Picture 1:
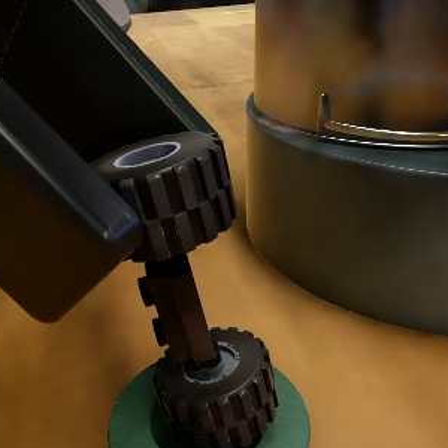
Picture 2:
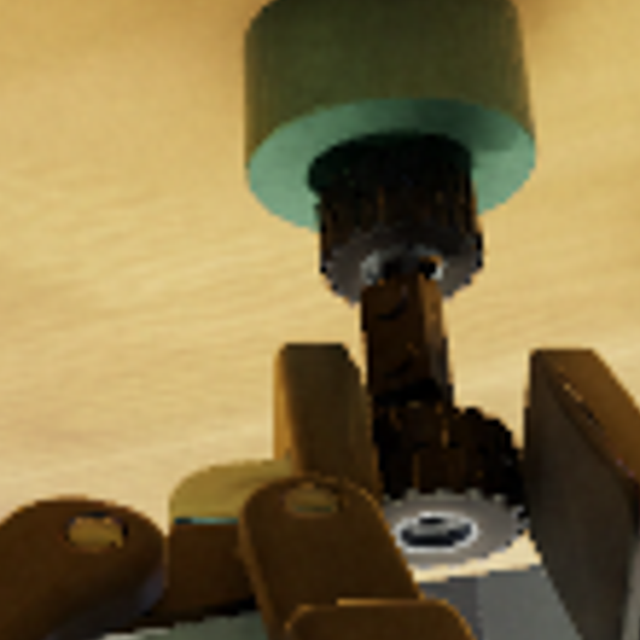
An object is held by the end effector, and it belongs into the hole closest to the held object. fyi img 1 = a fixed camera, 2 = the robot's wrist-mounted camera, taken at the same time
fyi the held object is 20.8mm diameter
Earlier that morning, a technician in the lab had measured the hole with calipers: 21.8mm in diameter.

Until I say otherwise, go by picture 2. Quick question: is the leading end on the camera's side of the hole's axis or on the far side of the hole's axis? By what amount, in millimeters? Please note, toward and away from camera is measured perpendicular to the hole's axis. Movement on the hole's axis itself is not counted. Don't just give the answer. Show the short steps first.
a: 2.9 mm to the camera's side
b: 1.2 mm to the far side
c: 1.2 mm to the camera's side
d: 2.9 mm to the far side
Picture 2: leading end at (394, 200), hole at (389, 173)
Picture 1: leading end at (222, 408), hole at (207, 416)
Let g be the gap along the axis, d the offset away from picture 2's camera, and s the offset to the right in picture 2
s ≈ 0.4 mm
In picture 2 it looks 3.5 mm out along the axis: 0.87 g + 0.49 d = 3.5
In picture 1 it looks 2.9 mm across the axis (right is positive): 0.96 d + 0.27 s = 2.9
Solving: g = 2.4 mm, d = 2.9 mm
Final answer: d
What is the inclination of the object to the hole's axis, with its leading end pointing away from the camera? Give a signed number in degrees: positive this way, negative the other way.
11
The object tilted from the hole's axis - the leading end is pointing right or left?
Left
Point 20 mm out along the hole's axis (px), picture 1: (201, 335)
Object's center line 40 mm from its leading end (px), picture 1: (164, 212)
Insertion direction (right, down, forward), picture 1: [0.07, 0.83, 0.55]
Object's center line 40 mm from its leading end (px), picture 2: (426, 465)
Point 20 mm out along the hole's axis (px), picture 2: (400, 313)
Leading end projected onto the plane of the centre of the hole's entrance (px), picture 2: (393, 184)
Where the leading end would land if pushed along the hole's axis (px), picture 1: (223, 417)
